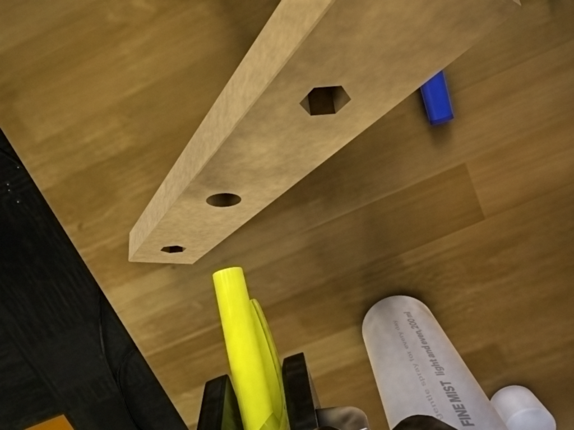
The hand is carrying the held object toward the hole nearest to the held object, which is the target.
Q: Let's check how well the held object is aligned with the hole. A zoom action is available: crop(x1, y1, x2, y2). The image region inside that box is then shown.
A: crop(20, 100, 350, 430)
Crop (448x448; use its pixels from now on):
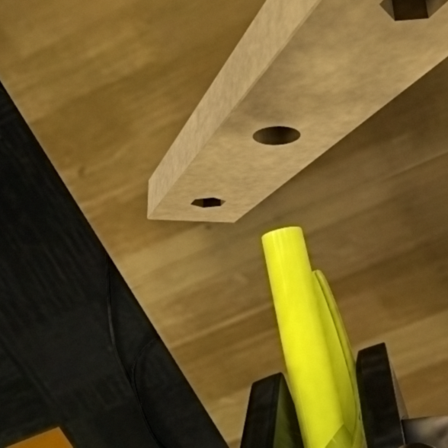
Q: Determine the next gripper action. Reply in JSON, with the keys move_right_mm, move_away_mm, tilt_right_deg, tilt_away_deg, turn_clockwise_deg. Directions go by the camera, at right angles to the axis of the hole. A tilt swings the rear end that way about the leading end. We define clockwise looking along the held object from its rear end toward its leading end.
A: {"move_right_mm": 0.0, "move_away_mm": 7.7, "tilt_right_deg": -9, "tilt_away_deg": -1, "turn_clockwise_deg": 0}
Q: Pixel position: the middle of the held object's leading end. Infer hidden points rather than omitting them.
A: (281, 232)
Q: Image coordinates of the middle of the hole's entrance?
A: (276, 136)
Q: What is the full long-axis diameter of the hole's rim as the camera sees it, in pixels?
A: 48 px
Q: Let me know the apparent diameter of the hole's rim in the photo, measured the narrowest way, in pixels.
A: 18 px
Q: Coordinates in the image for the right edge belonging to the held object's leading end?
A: (301, 227)
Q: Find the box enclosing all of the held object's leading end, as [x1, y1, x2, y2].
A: [261, 225, 301, 238]
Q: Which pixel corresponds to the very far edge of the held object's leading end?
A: (281, 236)
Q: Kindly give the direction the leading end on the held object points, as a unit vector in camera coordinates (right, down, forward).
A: [-0.26, -0.91, 0.31]
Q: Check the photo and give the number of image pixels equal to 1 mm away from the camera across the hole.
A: 1.3
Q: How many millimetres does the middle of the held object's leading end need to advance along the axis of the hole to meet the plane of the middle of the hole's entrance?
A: 31.0 mm
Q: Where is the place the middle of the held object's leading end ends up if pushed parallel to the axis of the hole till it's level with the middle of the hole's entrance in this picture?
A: (276, 125)
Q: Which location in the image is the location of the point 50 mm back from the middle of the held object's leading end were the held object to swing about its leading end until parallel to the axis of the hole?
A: (292, 443)
